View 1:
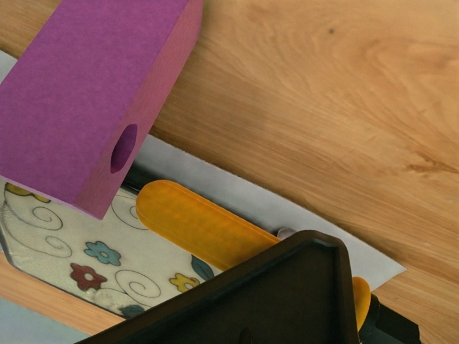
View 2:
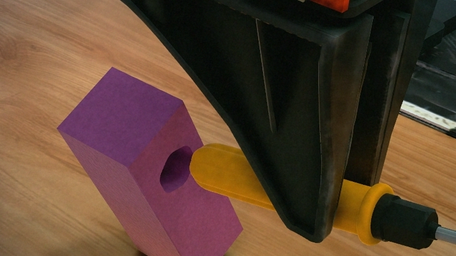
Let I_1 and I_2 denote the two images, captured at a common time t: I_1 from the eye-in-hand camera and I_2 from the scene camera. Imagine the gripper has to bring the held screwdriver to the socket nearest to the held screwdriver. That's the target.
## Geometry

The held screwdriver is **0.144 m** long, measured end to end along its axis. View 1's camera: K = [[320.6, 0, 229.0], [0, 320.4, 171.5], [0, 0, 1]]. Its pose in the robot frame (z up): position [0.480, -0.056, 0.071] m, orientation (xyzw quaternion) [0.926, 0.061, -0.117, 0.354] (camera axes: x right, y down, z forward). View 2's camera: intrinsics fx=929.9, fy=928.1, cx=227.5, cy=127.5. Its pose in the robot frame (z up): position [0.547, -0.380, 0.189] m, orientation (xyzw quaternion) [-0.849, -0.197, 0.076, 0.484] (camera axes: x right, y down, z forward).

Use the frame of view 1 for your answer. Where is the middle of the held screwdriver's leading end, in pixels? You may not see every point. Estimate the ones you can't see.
[141, 193]
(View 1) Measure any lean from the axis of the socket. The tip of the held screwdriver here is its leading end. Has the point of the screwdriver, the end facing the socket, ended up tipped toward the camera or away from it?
Away from it
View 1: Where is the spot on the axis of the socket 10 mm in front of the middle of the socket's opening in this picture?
[151, 160]
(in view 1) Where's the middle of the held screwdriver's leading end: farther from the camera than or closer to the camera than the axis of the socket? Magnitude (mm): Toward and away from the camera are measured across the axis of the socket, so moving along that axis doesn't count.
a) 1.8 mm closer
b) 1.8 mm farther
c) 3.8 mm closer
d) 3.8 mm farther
c
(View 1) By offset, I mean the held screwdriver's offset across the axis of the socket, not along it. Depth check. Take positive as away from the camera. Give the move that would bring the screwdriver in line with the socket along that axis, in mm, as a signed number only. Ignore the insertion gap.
+3.8
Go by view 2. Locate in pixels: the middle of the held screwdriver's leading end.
[195, 161]
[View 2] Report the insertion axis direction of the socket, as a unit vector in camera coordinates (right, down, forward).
[-0.77, -0.37, 0.52]
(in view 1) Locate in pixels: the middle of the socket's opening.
[124, 148]
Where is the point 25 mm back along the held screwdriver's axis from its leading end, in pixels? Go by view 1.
[208, 231]
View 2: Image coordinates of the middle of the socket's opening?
[177, 169]
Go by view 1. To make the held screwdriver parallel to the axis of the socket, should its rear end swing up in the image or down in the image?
Up
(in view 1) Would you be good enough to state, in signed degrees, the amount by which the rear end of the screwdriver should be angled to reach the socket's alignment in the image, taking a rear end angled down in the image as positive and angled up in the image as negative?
-6°
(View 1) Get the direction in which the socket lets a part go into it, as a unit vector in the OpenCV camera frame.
[-0.92, -0.39, -0.01]
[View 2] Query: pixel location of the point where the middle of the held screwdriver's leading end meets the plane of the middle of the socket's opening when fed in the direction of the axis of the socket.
[170, 148]
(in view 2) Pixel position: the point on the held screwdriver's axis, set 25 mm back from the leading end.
[253, 178]
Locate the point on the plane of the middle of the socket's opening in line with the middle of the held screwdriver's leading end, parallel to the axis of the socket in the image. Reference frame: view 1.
[106, 179]
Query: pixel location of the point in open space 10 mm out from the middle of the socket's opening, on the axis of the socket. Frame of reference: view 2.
[197, 180]
